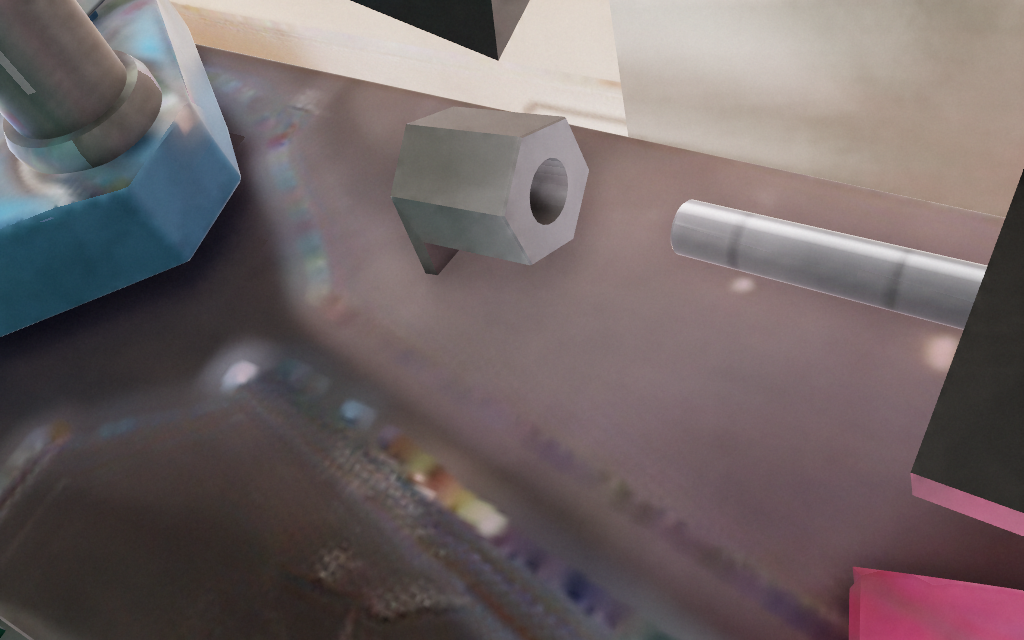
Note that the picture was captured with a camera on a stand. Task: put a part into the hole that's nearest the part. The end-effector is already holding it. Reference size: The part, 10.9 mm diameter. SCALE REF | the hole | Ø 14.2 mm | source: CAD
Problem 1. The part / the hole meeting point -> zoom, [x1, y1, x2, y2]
[450, 0, 940, 490]
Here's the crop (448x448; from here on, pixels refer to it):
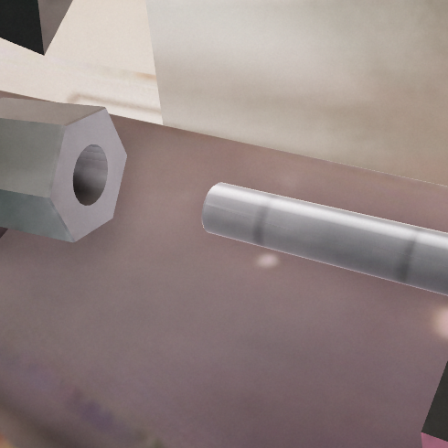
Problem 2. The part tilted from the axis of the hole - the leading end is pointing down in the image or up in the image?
Up
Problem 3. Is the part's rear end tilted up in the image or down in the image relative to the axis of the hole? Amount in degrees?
Down, 4 deg
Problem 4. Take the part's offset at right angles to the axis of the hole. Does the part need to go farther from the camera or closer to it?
Closer to the camera, by 3.5 mm.
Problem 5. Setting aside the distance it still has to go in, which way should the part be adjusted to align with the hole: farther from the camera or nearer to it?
Nearer
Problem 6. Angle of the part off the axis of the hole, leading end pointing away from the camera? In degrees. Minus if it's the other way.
-2
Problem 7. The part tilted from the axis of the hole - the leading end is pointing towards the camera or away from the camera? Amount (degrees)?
Towards, 2 deg
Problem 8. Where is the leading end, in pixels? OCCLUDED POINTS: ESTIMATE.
(211, 206)
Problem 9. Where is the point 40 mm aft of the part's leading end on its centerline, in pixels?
(406, 254)
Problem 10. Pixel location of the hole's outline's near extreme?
(73, 172)
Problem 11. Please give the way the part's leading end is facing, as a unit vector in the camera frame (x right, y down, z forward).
[-0.80, -0.28, 0.52]
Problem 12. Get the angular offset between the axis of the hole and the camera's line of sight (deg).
56 deg
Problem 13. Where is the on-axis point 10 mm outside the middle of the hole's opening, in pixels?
(127, 180)
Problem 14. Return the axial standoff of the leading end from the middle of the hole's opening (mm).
29.8 mm
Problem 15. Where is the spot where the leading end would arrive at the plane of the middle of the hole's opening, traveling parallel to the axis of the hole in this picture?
(97, 187)
